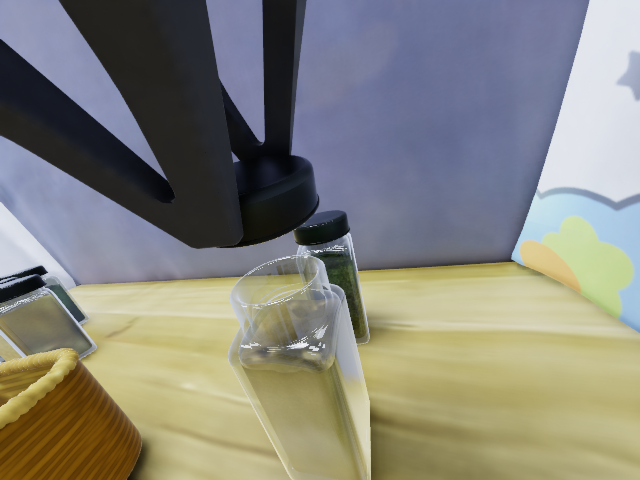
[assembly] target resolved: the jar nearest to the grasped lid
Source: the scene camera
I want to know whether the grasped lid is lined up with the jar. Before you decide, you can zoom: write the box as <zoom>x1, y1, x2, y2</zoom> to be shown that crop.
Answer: <zoom>150, 130, 410, 390</zoom>
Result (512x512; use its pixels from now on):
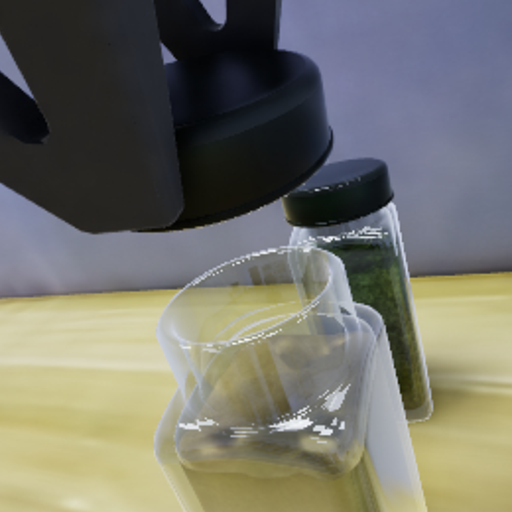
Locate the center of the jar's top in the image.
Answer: (251, 286)
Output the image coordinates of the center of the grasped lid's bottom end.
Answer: (215, 157)
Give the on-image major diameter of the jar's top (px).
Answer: 200 px
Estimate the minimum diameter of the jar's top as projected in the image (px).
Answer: 84 px
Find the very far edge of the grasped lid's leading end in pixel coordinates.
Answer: (201, 120)
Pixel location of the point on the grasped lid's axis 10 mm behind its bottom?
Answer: (196, 104)
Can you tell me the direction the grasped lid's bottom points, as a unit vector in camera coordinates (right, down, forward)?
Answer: [0.13, 0.80, 0.59]
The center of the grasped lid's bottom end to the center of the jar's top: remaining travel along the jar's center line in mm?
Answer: 26.0 mm
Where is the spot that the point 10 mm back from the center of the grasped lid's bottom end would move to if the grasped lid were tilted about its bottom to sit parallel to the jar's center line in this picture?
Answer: (196, 101)
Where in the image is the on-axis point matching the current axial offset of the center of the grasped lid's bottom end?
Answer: (207, 160)
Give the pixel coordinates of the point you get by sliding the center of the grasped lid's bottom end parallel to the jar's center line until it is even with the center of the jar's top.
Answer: (257, 281)
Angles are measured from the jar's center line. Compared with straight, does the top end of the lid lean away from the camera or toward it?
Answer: toward
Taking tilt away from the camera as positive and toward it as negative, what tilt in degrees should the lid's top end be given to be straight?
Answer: +18°
